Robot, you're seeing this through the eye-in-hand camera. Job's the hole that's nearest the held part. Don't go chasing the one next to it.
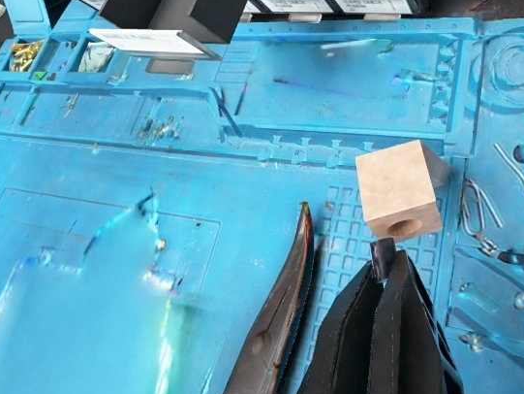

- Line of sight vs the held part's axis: 80°
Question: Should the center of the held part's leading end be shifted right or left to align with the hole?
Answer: Right
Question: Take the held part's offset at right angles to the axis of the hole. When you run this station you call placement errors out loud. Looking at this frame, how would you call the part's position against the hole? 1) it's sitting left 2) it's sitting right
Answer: 1
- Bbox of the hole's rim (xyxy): [386, 219, 422, 236]
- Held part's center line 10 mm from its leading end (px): (387, 271)
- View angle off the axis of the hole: 68°
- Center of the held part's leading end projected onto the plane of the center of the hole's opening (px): (380, 233)
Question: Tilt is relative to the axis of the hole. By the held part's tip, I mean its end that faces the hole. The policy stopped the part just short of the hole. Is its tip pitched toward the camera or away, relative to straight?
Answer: Its tip is pitched toward the camera.
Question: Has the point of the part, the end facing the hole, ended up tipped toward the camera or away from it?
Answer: Toward the camera
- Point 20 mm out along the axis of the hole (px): (416, 286)
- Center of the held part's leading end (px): (381, 241)
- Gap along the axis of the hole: 3.1 mm
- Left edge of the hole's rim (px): (386, 232)
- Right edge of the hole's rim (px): (422, 223)
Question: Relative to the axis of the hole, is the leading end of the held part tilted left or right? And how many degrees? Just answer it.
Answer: 1° left
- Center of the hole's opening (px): (404, 227)
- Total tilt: 11°
